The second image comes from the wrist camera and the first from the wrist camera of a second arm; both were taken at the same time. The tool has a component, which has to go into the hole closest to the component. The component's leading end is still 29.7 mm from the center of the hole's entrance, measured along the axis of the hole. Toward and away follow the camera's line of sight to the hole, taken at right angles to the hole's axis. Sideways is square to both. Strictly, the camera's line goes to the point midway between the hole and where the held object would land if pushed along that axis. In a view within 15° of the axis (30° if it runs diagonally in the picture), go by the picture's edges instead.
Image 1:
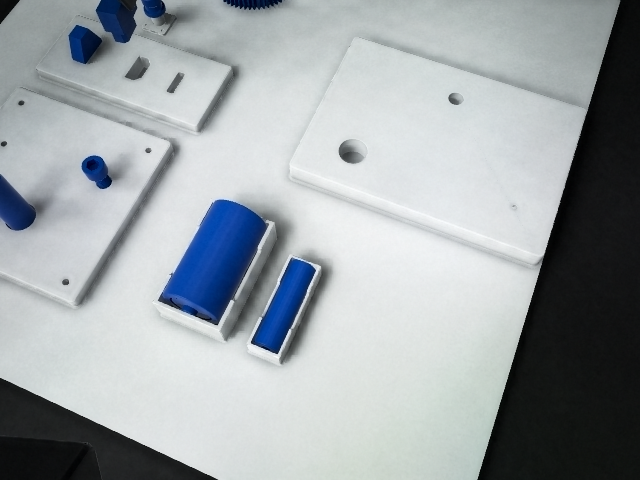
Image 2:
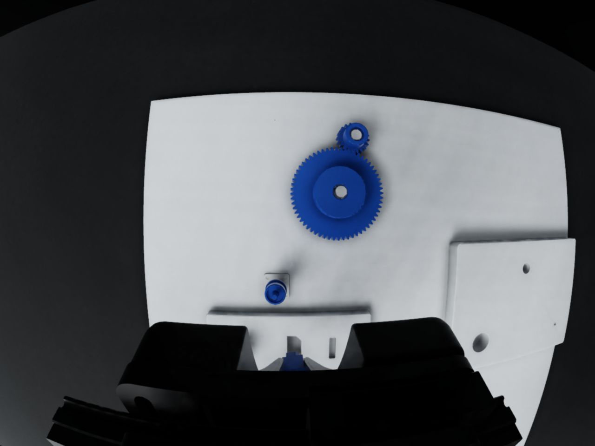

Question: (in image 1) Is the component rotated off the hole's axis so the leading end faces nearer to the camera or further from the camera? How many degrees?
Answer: further, 1°

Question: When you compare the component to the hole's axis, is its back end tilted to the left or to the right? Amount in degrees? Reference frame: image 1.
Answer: 0°

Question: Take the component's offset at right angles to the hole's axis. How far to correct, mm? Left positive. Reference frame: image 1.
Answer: 2 mm

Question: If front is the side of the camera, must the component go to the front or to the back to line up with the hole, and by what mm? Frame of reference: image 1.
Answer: To the front, 2 mm.

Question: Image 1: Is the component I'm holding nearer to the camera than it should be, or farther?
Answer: It's farther than it should be.
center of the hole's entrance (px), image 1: [138, 68]
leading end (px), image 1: [126, 32]
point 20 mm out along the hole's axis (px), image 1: [129, 46]
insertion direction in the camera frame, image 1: [0.01, 0.42, 0.91]
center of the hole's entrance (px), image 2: [294, 348]
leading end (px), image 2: [294, 363]
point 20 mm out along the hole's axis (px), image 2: [294, 360]
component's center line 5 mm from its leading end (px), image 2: [294, 367]
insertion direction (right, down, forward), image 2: [-0.02, 0.00, 1.00]
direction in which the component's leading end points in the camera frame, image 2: [-0.03, -0.01, 1.00]
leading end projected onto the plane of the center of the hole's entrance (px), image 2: [294, 345]
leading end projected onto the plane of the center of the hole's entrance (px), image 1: [140, 65]

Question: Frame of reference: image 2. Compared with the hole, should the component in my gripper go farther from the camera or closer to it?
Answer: It should go farther from the camera.

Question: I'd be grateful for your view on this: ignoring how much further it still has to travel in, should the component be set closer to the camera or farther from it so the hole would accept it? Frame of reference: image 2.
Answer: farther
